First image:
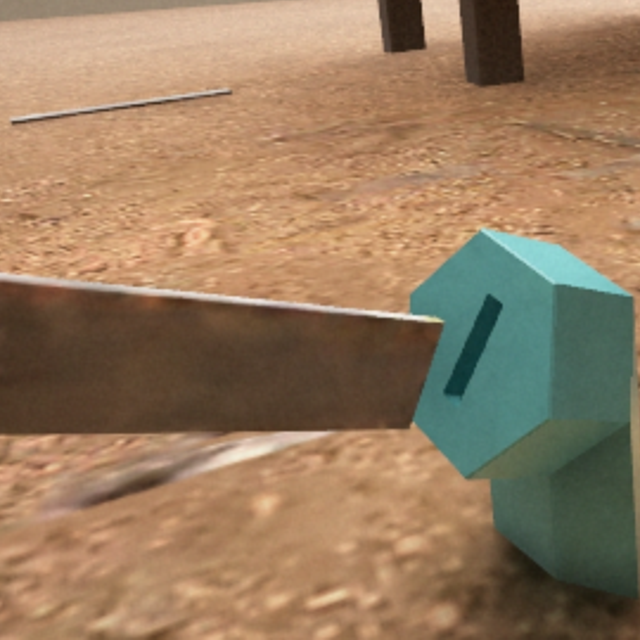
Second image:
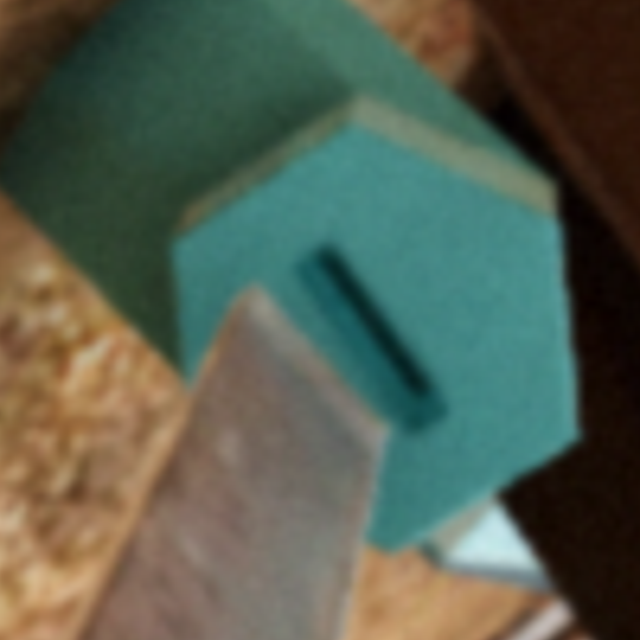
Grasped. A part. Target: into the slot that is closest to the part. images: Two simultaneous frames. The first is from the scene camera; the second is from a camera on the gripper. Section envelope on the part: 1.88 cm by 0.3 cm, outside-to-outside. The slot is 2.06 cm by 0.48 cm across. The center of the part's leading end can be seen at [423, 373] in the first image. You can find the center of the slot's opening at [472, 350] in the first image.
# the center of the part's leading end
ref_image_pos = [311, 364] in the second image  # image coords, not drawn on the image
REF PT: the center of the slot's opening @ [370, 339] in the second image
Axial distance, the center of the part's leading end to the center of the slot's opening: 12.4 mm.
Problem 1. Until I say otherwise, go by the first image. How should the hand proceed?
Roll the part 7.2° clockwise, as seen from its tail end. Shift the part 4.5 mm up in the image and 2.3 mm away from the camera. Then guide it straight in.

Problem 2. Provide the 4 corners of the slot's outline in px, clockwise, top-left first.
[488, 292], [503, 305], [457, 408], [442, 394]

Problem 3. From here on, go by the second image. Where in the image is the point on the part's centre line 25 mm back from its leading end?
[291, 421]

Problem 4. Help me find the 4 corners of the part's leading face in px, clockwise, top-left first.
[233, 300], [256, 280], [390, 429], [367, 449]

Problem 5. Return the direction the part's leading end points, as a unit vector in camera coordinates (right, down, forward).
[0.25, -0.03, 0.97]

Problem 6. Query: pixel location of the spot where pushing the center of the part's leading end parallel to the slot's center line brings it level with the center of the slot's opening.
[319, 337]

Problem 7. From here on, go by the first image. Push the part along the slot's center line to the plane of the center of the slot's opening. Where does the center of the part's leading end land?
[479, 377]
